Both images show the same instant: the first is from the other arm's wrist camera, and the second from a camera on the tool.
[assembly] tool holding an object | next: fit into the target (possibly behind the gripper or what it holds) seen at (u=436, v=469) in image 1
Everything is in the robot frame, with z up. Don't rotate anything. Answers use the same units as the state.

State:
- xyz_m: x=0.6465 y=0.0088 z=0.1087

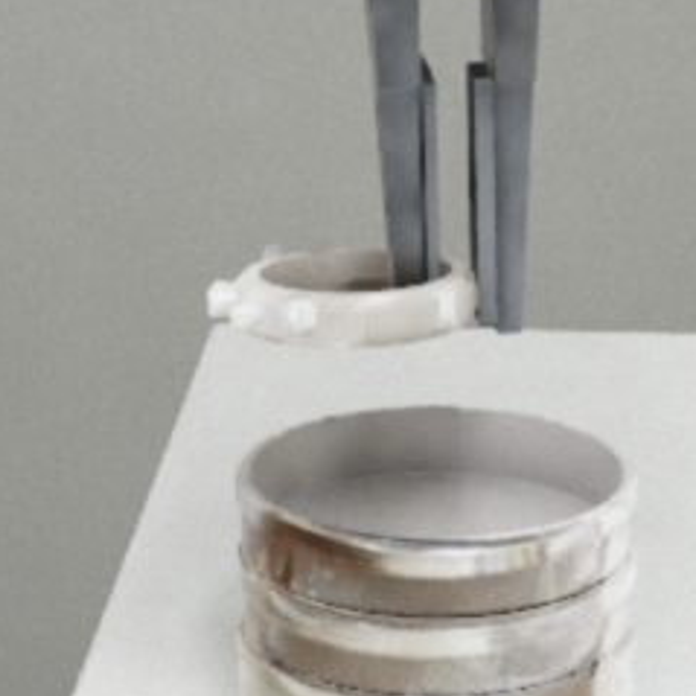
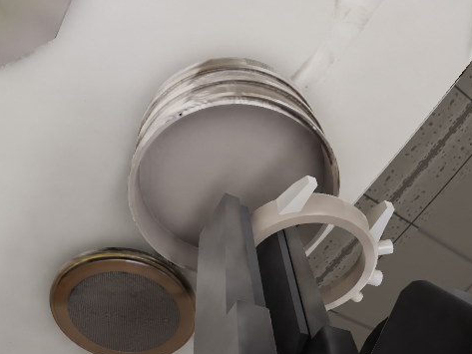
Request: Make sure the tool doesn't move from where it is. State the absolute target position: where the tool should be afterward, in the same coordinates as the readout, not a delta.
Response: x=0.6465 y=0.0088 z=0.1087
